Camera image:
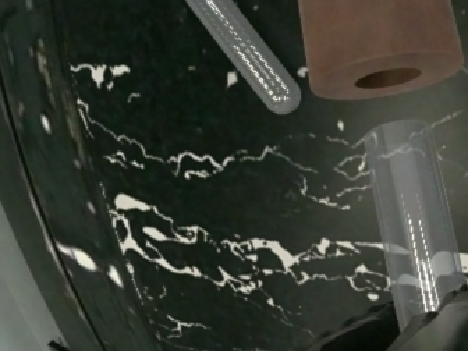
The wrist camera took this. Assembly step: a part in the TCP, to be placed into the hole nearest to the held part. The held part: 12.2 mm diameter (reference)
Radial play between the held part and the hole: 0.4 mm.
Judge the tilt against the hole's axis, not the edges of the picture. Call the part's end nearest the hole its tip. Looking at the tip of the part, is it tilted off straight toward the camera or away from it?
Away
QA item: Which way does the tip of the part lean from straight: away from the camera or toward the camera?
The tip leans 14° away from the camera.
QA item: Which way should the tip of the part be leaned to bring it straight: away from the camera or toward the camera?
The tip should be leaned 14° toward the camera.
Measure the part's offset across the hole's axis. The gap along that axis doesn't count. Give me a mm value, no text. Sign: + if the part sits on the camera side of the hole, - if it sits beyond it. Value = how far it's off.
4
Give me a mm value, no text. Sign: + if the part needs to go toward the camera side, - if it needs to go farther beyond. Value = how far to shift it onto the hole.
-4
